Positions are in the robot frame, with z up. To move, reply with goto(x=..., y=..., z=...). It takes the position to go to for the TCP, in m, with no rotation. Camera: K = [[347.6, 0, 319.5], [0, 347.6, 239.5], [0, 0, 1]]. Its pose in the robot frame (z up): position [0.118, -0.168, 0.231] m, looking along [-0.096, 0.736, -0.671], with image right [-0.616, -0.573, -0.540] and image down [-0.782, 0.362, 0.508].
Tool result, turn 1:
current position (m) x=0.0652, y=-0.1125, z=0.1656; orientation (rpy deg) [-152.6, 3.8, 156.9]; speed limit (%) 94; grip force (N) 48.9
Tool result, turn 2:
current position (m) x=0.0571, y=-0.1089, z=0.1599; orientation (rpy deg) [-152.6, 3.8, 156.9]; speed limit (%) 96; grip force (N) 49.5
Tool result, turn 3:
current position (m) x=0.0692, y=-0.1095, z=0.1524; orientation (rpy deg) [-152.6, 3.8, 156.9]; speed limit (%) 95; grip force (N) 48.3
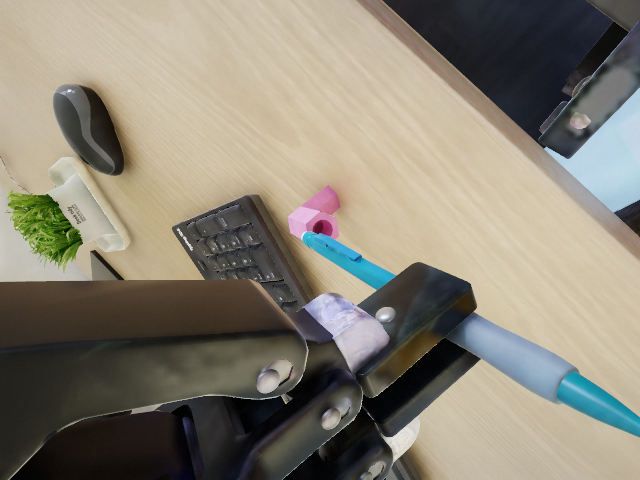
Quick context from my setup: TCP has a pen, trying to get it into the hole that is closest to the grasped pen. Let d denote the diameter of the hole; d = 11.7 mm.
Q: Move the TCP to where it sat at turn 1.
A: goto(x=0.0652, y=-0.1125, z=0.1656)
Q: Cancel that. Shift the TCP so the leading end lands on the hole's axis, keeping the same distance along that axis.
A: goto(x=0.0660, y=-0.1140, z=0.1438)
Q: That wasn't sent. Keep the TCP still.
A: goto(x=0.0692, y=-0.1095, z=0.1524)
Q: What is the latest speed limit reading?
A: 95%
